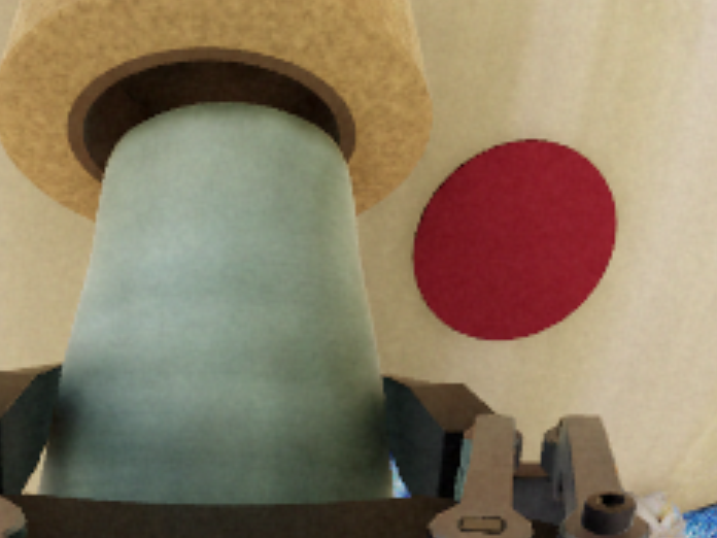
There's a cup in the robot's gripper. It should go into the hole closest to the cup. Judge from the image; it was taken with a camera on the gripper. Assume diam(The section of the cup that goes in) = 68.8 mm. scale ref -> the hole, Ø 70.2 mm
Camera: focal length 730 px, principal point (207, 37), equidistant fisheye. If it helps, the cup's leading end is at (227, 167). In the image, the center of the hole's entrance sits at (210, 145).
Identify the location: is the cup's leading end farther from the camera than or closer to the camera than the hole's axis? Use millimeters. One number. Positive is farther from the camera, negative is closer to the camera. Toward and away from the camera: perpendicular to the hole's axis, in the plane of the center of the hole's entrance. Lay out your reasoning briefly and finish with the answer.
Leading end at (227, 167), hole at (210, 145)
Gap along the axis ≈ 2.5 mm
Pushed straight in, it lands at (227, 160)
Its miss has a component of 14.4 px farther from the camera
Scale that way ≈ 2.06 px/mm
Offset = 14.4 / 2.06 = 7.0 mm
Answer: 7.0
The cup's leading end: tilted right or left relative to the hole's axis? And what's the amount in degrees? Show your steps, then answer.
Leading end at (227, 167)
50 mm back along its center line: (223, 337)
If it were straight, that would be at (222, 336)
The difference has a component of 0.3 px right
At about 4.14 px/mm, that's 0.3 / 4.14 = 0.1 mm
Its rear end leans asin(0.1 / 50) = 0° that way
Answer: 0 degrees
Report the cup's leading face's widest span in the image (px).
225 px
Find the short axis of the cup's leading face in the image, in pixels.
123 px
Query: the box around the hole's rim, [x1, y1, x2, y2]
[82, 60, 339, 209]
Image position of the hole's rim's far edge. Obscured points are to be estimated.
(209, 210)
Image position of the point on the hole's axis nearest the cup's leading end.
(210, 152)
